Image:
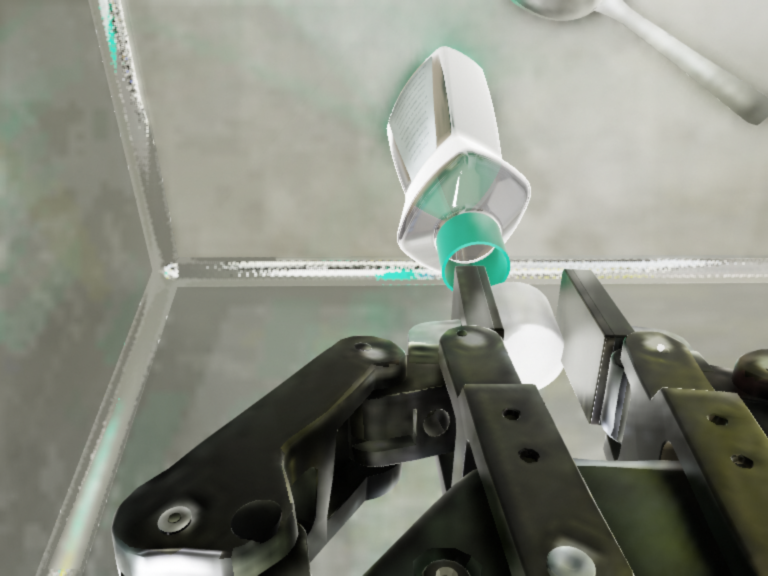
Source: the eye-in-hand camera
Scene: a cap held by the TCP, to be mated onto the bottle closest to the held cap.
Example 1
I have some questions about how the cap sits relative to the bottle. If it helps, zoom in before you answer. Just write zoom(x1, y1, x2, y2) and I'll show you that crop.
zoom(350, 190, 560, 400)
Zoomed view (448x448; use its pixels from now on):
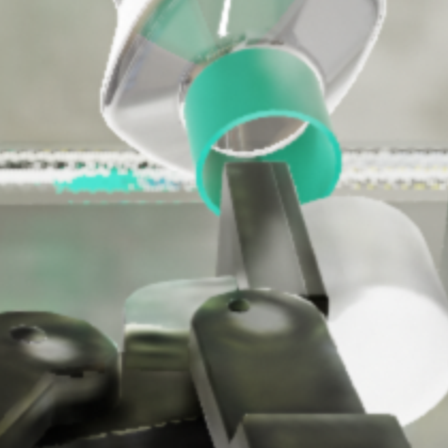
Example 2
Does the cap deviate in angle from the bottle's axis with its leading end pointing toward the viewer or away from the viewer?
away
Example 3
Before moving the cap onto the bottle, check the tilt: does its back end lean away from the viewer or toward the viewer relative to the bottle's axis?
toward
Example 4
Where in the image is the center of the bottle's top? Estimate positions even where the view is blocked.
(268, 170)
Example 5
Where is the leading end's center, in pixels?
(335, 273)
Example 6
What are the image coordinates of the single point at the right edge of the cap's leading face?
(427, 249)
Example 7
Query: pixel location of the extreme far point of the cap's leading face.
(353, 342)
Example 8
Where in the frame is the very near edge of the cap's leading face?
(315, 199)
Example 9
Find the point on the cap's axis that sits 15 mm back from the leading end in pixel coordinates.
(358, 348)
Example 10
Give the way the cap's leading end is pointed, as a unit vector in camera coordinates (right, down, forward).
[-0.03, -0.55, 0.83]
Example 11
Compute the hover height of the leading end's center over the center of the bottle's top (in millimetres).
21.2 mm
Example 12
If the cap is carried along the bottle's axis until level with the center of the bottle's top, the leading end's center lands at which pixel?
(306, 171)
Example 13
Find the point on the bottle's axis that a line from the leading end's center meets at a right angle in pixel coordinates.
(294, 272)
